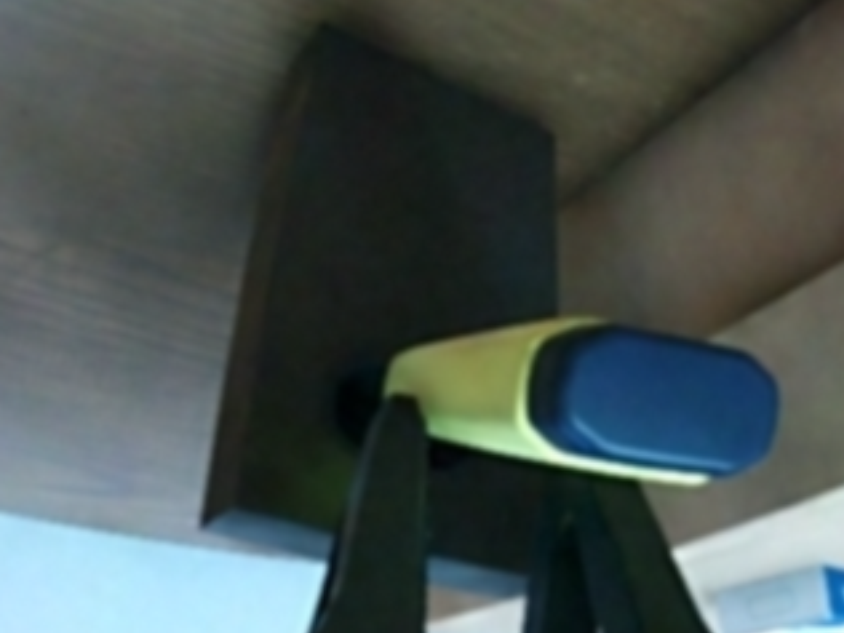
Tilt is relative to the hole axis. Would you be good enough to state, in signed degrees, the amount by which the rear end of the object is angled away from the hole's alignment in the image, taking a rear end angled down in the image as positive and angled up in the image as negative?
+6.5°
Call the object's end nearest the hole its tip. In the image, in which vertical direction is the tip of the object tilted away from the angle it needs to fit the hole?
Up
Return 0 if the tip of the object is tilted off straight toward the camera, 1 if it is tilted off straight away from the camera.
1
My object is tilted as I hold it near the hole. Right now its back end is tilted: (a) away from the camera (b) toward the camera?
b
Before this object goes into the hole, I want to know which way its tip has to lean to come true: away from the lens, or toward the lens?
Toward the lens
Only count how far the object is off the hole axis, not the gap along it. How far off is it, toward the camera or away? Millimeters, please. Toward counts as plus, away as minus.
-3.3 mm
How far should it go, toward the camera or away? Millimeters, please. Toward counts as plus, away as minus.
+3.3 mm
